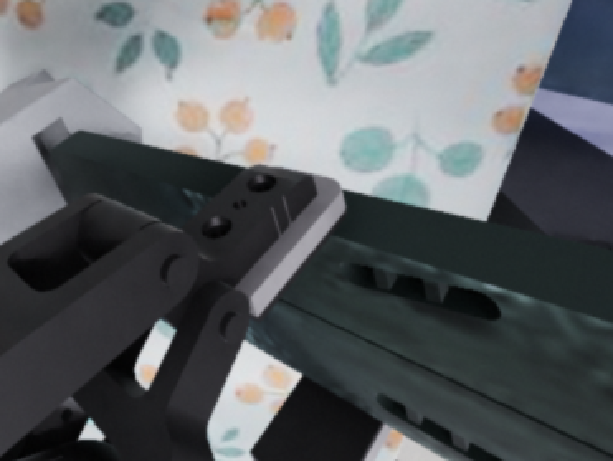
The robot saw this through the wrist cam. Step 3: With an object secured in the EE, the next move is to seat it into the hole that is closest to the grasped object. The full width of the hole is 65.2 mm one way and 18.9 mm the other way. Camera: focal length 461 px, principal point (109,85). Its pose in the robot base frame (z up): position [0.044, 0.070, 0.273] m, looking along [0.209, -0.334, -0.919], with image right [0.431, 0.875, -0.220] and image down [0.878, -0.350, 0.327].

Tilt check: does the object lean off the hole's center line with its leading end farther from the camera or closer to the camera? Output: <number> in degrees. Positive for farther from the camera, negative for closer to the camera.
2
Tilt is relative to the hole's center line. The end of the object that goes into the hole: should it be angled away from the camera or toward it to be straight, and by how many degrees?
Toward the camera, 2°
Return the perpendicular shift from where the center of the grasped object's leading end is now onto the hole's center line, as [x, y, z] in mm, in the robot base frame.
[-3.4, 0.2, -0.2]
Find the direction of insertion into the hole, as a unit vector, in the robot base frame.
[-0.02, -0.85, -0.52]
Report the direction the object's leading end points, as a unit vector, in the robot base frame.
[-0.12, -0.77, -0.63]
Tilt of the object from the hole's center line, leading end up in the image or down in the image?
up
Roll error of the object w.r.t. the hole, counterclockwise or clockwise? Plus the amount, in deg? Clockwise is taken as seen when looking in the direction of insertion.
0°
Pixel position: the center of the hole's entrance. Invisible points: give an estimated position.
(77,185)
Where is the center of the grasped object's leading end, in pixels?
(85,191)
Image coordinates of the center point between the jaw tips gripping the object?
(331,293)
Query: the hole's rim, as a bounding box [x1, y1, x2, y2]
[31, 116, 117, 252]
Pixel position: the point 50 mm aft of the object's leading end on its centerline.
(156,221)
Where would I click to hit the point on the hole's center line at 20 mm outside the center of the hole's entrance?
(103,187)
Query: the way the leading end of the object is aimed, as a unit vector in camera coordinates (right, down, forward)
[-0.59, -0.04, 0.81]
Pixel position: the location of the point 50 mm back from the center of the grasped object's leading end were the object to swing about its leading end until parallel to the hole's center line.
(162,200)
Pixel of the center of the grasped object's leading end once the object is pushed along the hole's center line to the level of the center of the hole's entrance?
(79,191)
